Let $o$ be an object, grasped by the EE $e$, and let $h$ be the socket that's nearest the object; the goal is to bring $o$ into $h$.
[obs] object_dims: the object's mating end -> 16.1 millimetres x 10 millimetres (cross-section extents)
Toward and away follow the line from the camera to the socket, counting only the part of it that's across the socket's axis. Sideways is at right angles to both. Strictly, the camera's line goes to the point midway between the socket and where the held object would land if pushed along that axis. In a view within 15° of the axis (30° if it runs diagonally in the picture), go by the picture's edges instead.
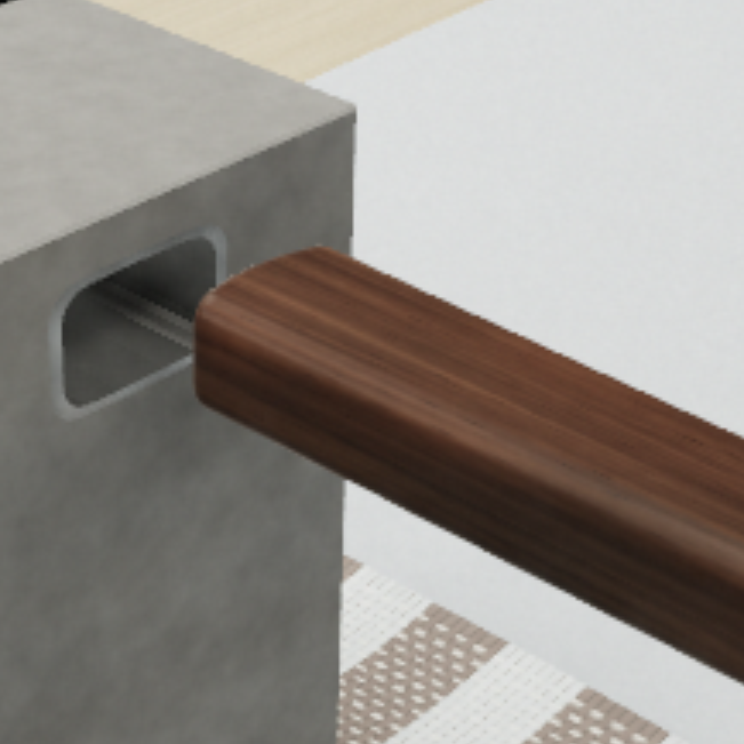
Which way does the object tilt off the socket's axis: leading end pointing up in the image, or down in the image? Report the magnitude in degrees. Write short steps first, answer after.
Leading end at (246, 315)
30 mm back along its center line: (553, 466)
If it were straight, that would be at (553, 467)
The difference has a component of 1.3 px up in the image
At about 14.29 px/mm, that's 1.3 / 14.29 = 0.1 mm
Its tail end leans asin(0.1 / 30) = 0° that way
So: 0 degrees
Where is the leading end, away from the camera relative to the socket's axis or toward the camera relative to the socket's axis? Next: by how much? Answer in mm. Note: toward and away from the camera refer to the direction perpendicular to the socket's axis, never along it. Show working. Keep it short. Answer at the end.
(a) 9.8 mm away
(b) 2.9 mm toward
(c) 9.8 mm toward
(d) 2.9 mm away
Leading end at (246, 315), socket at (141, 320)
Gap along the axis ≈ 11.8 mm
Pushed straight in, it lands at (144, 264)
Its miss has a component of 22.4 px toward the camera
Scale that way ≈ 7.79 px/mm
Offset = 22.4 / 7.79 = 2.9 mm
So: b
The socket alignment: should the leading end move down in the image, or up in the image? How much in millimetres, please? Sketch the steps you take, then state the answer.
Leading end at (246, 315), socket at (141, 320)
Gap along the axis ≈ 11.8 mm
Pushed straight in, it lands at (144, 264)
Its miss has a component of 51.2 px up in the image
Scale that way ≈ 12.11 px/mm
Offset = 51.2 / 12.11 = 4.2 mm
So: Down, 4.2 mm
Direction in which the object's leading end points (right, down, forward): [-0.66, -0.30, 0.69]
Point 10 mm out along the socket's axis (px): (226, 365)
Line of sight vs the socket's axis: 50 degrees
